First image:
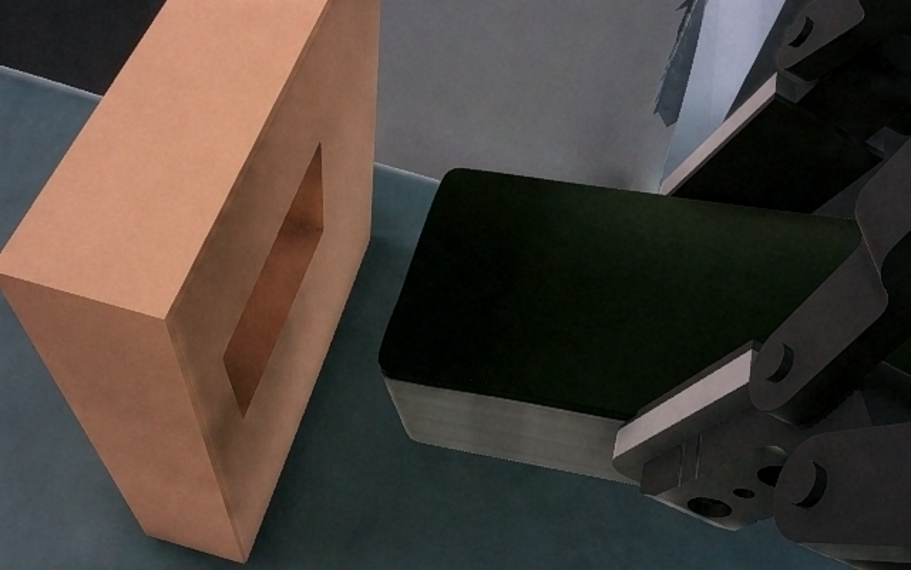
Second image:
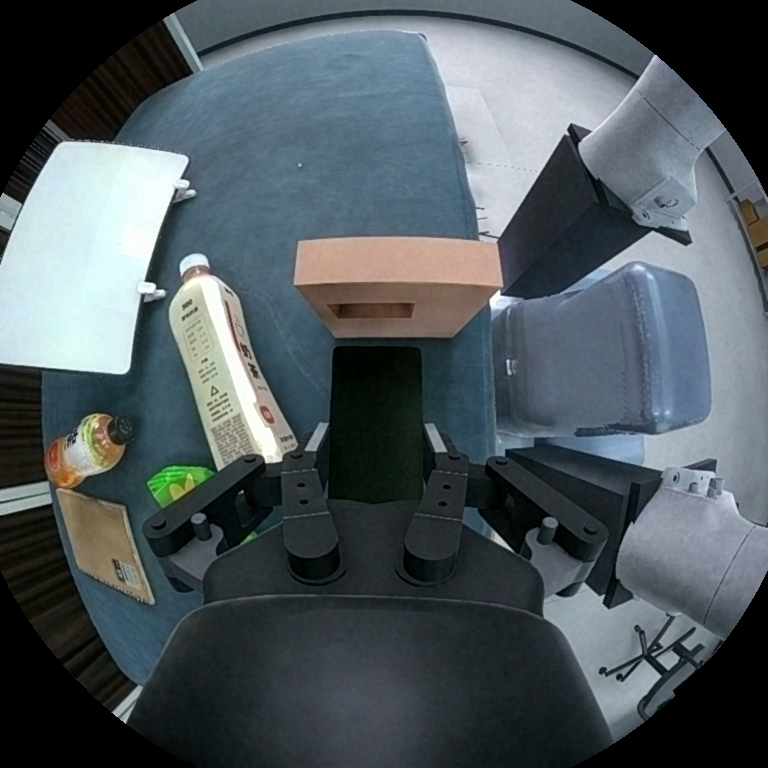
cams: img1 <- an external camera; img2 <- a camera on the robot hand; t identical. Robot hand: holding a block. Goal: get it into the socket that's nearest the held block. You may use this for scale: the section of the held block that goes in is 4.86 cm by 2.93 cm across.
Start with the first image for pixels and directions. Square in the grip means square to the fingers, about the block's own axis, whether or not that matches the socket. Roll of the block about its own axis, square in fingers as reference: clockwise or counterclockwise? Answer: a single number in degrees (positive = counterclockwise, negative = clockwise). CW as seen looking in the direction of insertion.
-1.6
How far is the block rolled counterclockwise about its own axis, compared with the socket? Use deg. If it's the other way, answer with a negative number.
-2.9
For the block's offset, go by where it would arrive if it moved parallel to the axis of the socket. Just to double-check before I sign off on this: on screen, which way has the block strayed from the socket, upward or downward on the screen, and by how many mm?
Upward, 4 mm
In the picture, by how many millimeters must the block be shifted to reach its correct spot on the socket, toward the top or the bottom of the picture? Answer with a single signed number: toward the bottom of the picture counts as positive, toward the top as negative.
+4 mm
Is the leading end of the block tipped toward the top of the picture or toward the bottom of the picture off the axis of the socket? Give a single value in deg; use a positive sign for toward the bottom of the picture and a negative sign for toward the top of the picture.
5.7
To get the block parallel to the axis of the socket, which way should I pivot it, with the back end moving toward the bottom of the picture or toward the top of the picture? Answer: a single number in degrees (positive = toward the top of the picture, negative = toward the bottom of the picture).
-5.7
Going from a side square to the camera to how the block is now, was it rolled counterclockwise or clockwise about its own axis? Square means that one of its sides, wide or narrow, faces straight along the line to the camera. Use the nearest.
clockwise
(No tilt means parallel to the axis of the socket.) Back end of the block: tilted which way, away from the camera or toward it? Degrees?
Toward the camera, 10.4°
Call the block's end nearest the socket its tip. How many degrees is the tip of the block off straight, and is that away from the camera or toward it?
10.4°, away from the camera
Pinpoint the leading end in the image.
(419, 302)
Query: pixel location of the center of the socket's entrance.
(280, 283)
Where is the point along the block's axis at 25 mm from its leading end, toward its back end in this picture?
(545, 323)
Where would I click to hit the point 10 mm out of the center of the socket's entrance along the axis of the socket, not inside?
(329, 297)
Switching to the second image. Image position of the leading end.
(376, 354)
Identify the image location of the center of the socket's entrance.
(371, 311)
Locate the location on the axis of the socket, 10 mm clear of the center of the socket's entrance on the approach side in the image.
(371, 326)
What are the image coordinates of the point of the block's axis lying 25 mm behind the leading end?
(376, 396)
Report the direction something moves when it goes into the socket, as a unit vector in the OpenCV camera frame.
[0.00, -1.00, 0.06]
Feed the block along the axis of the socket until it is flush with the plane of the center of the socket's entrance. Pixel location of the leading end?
(377, 310)
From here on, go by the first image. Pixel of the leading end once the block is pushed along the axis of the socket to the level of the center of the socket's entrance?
(285, 265)
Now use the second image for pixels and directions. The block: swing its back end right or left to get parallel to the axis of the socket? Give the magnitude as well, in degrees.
0.8° right
